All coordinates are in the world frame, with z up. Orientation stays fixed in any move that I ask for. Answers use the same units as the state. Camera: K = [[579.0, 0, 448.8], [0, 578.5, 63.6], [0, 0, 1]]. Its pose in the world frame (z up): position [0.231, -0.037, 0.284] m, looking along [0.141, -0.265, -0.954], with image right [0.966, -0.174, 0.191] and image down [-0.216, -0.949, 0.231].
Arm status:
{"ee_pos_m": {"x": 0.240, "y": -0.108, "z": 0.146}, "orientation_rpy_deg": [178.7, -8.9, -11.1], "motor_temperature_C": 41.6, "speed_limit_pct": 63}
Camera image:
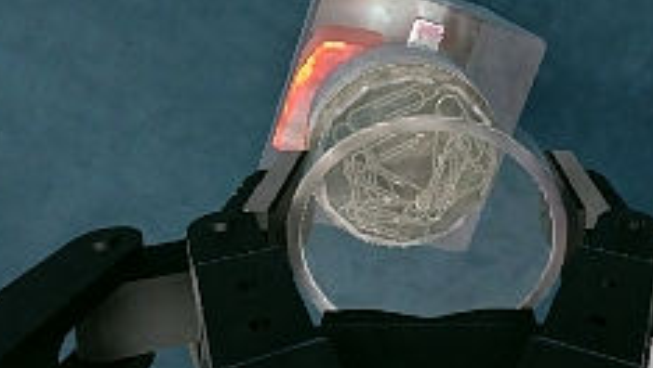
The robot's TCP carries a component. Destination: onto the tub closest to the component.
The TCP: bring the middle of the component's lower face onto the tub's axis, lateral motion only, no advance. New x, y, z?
{"x": 0.239, "y": -0.111, "z": 0.146}
